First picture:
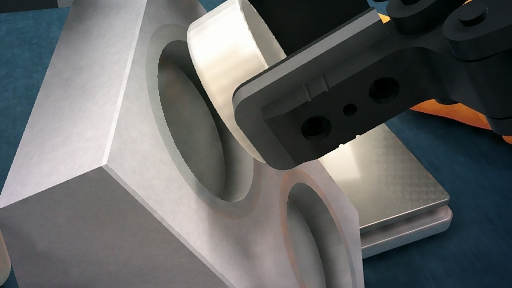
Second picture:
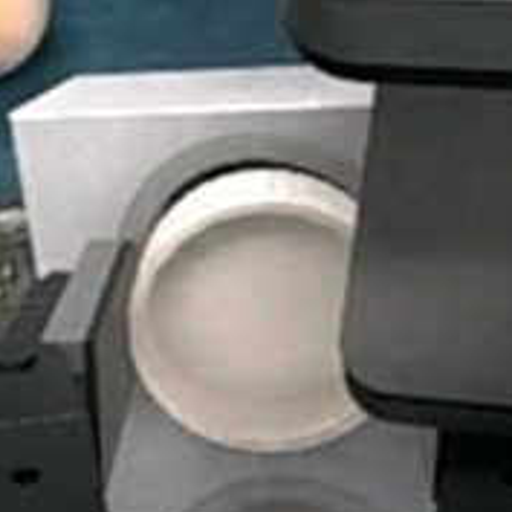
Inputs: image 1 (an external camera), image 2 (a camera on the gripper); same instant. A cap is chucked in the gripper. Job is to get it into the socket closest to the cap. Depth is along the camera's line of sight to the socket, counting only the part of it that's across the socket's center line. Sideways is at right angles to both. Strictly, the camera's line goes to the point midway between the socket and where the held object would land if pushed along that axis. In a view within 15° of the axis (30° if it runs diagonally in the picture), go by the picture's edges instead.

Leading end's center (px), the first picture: (227, 95)
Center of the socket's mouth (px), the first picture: (209, 120)
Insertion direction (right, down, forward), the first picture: [-0.86, 0.34, 0.38]
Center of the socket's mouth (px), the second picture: (266, 286)
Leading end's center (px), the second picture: (268, 287)
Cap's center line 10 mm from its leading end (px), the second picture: (268, 315)
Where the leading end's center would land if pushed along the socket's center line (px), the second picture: (278, 269)
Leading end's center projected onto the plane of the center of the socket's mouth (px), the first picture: (203, 106)

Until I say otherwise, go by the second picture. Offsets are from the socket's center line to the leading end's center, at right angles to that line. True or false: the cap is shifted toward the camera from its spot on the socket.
True

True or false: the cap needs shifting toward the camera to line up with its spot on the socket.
False

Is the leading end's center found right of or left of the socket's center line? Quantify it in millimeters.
0 mm

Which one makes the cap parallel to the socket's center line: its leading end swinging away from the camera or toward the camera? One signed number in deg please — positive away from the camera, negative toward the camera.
-6

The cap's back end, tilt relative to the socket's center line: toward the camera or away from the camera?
Toward

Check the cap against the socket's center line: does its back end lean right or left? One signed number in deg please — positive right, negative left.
11

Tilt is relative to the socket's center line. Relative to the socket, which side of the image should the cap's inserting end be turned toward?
Right

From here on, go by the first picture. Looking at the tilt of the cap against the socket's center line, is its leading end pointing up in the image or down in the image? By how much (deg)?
7° down
